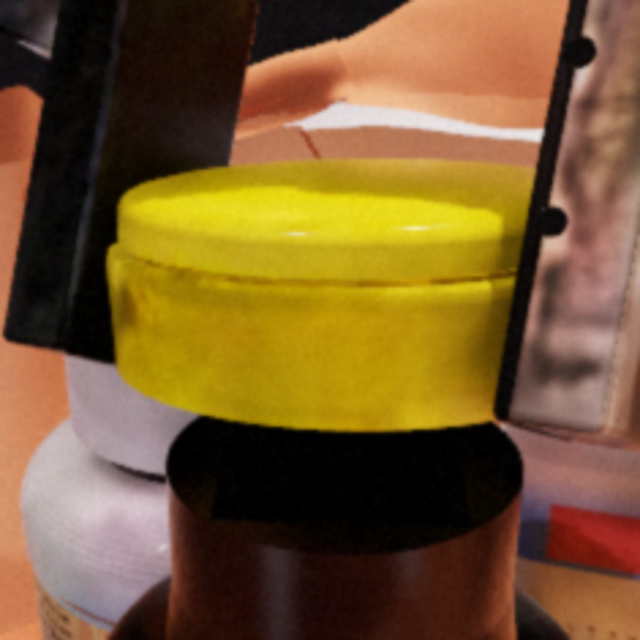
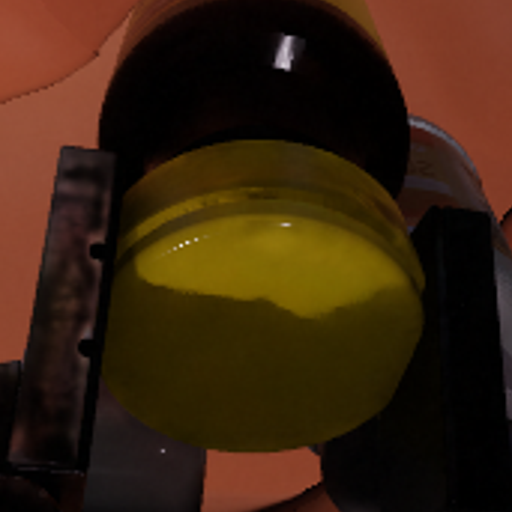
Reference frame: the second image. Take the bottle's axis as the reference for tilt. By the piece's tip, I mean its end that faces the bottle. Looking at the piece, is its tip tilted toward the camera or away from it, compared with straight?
toward
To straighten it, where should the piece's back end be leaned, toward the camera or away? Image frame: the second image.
It should be leaned toward the camera.
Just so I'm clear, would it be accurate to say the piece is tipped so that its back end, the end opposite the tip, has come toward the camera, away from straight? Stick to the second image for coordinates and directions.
No
